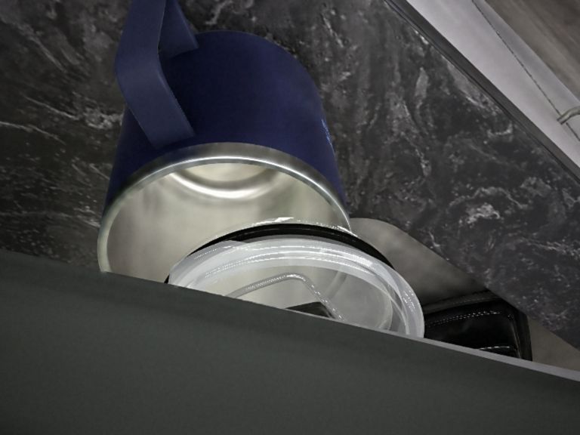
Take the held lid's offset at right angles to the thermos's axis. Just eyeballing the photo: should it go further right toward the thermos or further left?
It should go further left.

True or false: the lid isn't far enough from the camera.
False
